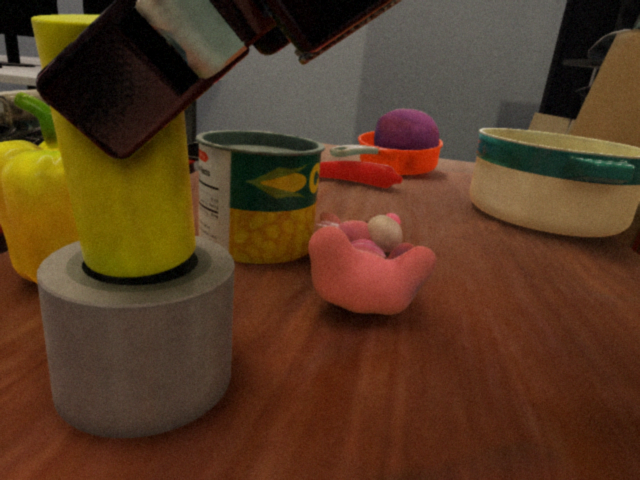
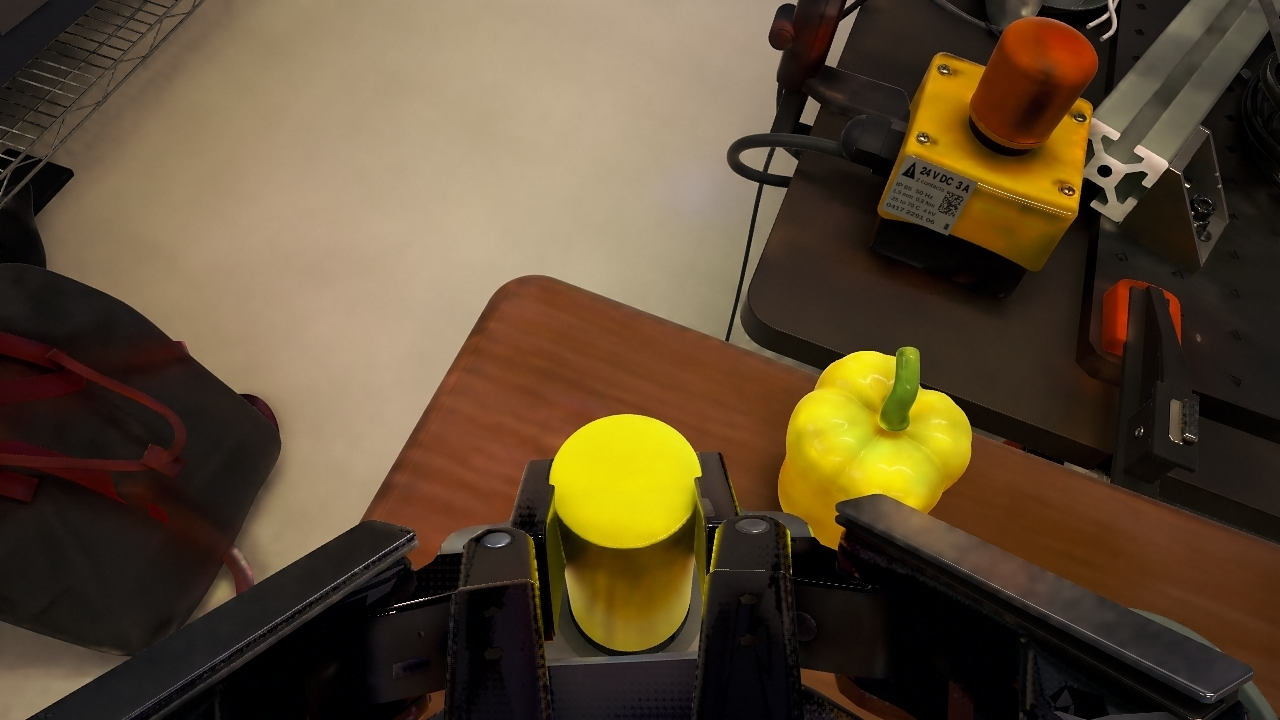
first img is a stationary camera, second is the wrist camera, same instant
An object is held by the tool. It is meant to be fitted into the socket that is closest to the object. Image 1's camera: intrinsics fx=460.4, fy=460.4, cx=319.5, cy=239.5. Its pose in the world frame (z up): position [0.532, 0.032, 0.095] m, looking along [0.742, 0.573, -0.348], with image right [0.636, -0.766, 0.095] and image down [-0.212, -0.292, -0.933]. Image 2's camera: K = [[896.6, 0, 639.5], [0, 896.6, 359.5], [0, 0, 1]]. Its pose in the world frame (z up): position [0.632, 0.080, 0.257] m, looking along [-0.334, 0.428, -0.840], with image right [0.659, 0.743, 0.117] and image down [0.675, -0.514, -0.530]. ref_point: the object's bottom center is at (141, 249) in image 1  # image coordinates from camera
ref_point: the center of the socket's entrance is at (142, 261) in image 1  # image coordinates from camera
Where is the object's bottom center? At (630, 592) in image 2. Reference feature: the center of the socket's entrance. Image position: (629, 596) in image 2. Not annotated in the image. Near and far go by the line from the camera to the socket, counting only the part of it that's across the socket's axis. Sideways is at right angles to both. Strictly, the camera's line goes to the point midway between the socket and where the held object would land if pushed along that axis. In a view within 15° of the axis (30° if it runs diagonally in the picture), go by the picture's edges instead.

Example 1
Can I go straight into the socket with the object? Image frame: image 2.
Not yet. Tilt the object's top 8 deg right, pivoting on its bottom. Then push it straight in.
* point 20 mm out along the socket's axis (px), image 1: (139, 192)
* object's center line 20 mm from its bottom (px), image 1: (131, 182)
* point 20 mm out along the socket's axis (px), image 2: (638, 569)
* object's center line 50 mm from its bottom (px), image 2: (625, 496)
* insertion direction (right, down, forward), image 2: [-0.12, 0.53, 0.84]
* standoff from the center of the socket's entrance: 3.6 mm
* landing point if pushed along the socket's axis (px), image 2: (628, 596)
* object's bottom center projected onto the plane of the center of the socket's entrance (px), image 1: (142, 261)
